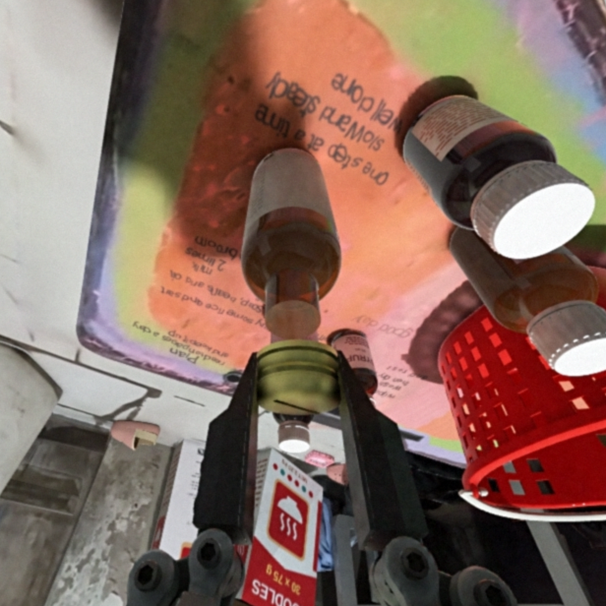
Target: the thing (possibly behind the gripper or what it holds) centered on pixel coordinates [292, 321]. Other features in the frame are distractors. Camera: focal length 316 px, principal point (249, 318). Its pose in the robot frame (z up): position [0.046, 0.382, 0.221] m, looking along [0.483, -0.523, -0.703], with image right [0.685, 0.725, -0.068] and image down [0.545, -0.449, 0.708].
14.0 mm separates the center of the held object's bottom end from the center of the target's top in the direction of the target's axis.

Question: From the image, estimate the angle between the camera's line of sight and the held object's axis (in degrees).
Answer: 65.9°
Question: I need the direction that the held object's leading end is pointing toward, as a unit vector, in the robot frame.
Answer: [-0.19, 0.15, -0.97]
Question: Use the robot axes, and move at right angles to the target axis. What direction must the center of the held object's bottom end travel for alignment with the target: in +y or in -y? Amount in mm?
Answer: +y, 2.1 mm
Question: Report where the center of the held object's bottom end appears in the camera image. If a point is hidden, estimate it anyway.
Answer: (296, 356)
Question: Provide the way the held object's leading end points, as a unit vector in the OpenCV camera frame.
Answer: [0.04, -0.86, 0.51]
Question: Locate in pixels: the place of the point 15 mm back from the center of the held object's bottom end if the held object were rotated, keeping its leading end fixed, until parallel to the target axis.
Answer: (297, 390)
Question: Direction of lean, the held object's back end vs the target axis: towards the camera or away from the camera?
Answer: away
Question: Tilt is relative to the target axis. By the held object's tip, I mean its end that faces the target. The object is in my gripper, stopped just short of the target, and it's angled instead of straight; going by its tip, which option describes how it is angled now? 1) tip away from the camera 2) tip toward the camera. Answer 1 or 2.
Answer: 2
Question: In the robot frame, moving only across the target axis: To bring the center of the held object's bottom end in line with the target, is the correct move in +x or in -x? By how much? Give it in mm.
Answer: -x, 4.3 mm
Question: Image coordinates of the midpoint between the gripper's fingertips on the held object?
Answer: (295, 354)
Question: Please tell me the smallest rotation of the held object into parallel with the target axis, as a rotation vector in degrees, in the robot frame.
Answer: [-9, -11, 0]
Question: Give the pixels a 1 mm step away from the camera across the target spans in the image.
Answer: 1.8
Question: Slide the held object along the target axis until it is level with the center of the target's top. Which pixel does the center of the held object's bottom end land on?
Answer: (295, 329)
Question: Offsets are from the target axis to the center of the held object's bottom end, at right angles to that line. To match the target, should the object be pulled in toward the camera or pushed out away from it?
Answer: Pulled in
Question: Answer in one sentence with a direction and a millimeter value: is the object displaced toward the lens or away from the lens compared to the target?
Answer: It is displaced 4.8 mm away from the lens.
